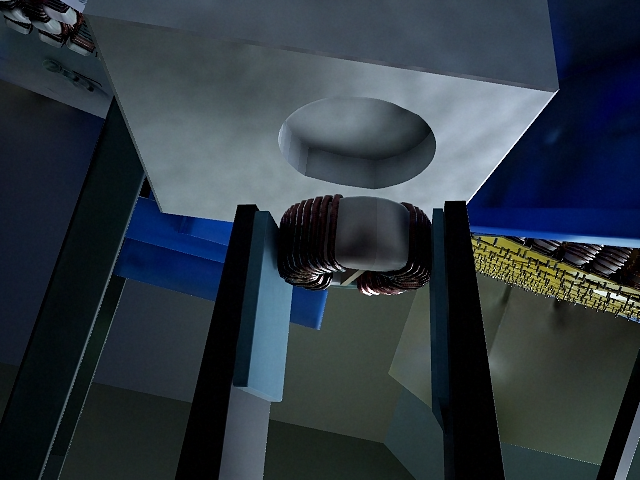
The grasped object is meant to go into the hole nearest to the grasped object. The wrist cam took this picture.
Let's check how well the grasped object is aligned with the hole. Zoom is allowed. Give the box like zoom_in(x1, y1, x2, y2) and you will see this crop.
zoom_in(170, 0, 520, 350)
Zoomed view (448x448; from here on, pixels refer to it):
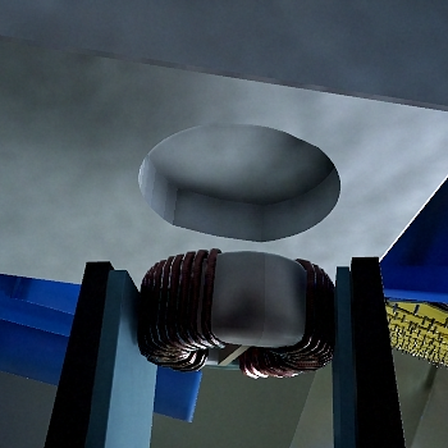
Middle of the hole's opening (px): (238, 191)
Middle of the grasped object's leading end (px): (237, 276)
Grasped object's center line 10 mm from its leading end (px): (236, 326)
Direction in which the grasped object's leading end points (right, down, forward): [0.05, -0.96, 0.29]
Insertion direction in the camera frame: [0.10, -0.90, 0.42]
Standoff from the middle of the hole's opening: 20.2 mm
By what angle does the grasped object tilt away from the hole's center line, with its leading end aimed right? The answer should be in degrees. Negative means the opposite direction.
-2
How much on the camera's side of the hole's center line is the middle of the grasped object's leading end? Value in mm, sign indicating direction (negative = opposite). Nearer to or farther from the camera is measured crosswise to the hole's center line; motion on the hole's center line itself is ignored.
0.4
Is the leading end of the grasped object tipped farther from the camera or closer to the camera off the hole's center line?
Closer
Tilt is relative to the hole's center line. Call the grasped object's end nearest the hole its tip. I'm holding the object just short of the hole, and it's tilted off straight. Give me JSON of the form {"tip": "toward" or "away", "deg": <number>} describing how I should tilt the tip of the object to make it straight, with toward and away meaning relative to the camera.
{"tip": "away", "deg": 8}
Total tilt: 8 degrees
